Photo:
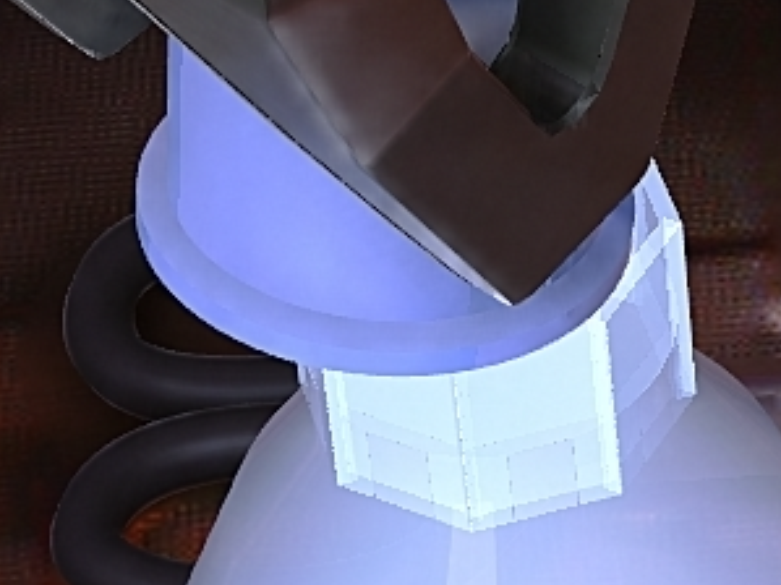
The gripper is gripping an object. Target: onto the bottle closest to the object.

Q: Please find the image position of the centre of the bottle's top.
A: [478, 218]
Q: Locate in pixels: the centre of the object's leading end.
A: [384, 217]
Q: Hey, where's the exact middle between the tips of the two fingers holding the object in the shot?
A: [350, 98]
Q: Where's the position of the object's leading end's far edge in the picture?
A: [366, 67]
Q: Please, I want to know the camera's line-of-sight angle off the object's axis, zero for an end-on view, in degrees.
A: 51.8
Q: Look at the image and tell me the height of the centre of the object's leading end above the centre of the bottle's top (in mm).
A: 7.1
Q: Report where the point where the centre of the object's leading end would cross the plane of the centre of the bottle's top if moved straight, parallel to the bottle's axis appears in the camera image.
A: [394, 294]
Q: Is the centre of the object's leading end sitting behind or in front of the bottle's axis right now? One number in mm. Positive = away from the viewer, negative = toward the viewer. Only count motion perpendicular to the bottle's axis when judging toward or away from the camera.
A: -6.5
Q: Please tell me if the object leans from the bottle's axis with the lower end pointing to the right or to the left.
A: Left
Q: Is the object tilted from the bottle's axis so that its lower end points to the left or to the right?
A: Left
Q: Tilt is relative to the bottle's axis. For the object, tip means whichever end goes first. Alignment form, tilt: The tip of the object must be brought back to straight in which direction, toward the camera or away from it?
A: The tip must be brought back 3.9° away from the camera.
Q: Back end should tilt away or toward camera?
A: toward
